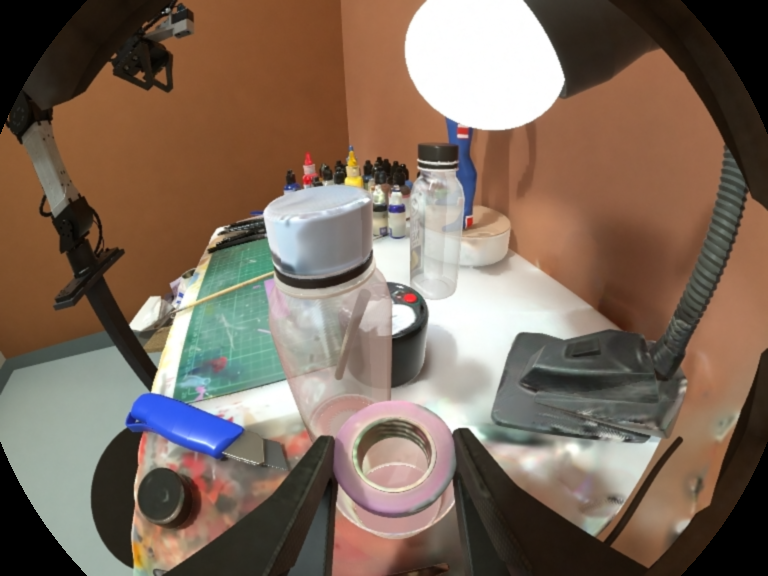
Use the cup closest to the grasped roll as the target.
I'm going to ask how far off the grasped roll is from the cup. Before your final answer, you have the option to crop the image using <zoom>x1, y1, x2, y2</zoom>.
<zoom>230, 316, 490, 576</zoom>
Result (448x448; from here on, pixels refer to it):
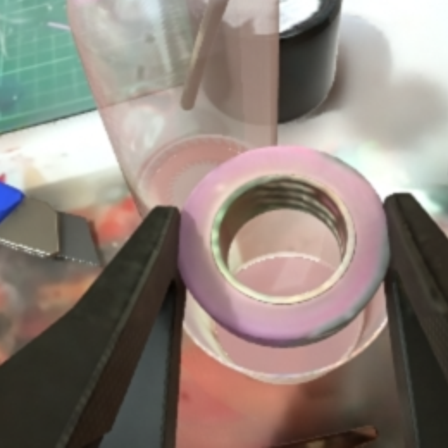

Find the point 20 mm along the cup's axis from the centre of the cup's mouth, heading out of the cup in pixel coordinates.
(282, 236)

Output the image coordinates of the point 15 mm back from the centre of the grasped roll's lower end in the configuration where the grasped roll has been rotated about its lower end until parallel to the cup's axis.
(283, 234)

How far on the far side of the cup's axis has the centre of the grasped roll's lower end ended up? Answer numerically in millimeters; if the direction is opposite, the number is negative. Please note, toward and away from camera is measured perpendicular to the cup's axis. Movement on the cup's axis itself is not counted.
0.3

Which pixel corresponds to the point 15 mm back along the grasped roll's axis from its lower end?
(283, 239)

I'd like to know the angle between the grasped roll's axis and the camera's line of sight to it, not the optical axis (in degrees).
15.5°

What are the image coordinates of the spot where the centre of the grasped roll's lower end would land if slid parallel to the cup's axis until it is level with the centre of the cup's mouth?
(284, 266)

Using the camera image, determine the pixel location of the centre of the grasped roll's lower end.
(284, 258)

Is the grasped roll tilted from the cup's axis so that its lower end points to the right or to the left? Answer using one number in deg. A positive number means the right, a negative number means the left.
0.2

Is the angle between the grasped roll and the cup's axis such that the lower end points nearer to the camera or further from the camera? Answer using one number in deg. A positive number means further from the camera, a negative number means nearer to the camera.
4.6

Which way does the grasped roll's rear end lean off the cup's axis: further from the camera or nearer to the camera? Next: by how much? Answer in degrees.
Nearer, 4.6°

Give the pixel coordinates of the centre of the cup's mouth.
(284, 267)

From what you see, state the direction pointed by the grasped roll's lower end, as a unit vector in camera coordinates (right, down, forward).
[0.04, 0.78, 0.62]

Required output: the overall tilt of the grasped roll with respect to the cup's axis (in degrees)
4.6°
